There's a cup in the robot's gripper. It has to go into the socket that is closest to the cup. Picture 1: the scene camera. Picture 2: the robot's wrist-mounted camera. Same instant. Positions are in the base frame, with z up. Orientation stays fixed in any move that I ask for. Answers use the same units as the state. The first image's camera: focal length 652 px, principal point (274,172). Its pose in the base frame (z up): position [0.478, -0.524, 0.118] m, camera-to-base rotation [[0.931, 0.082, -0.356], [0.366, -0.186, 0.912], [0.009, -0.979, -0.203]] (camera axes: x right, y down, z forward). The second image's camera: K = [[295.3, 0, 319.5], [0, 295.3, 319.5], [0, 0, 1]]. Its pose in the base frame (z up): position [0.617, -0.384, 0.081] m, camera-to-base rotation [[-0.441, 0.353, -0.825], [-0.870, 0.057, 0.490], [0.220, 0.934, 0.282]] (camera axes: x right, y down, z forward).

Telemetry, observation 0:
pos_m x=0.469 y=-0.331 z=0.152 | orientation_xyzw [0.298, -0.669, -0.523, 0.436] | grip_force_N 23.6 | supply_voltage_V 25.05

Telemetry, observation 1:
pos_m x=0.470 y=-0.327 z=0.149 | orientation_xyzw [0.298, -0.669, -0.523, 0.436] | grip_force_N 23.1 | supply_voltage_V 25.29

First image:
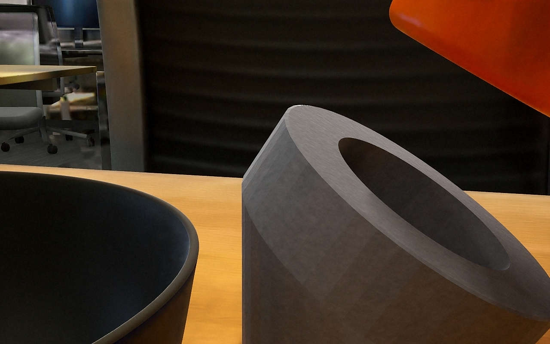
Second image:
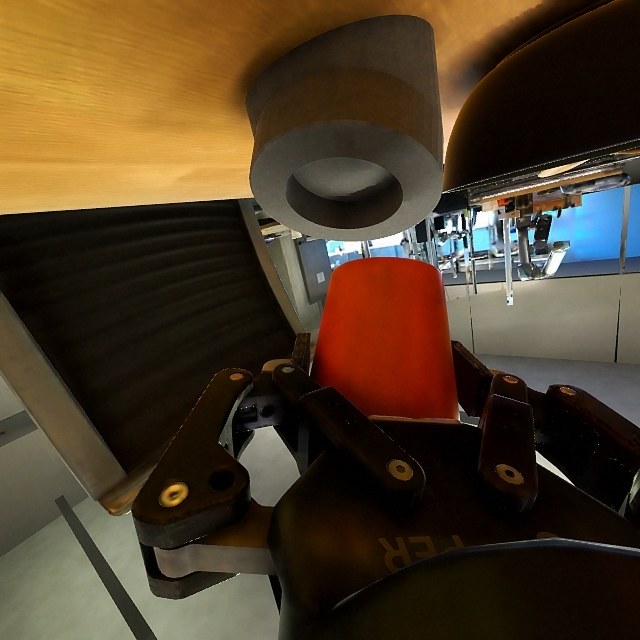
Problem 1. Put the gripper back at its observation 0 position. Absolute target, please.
x=0.469 y=-0.331 z=0.152
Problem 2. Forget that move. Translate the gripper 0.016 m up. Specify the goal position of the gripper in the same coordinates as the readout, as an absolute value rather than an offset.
x=0.470 y=-0.327 z=0.165
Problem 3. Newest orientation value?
[0.298, -0.669, -0.523, 0.436]
